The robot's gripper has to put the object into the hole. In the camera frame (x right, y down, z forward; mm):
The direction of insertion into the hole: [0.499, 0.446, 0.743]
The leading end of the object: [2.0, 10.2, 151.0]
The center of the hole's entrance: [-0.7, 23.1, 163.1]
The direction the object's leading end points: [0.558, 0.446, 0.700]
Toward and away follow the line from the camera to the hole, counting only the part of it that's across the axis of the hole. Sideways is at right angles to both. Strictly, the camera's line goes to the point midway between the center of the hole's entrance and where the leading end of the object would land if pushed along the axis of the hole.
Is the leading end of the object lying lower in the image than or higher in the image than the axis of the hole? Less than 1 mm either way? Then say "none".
higher

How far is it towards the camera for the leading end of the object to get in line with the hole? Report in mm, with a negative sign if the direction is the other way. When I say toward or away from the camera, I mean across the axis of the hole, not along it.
-4.5

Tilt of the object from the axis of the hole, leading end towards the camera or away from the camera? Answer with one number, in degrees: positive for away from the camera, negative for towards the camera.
-4
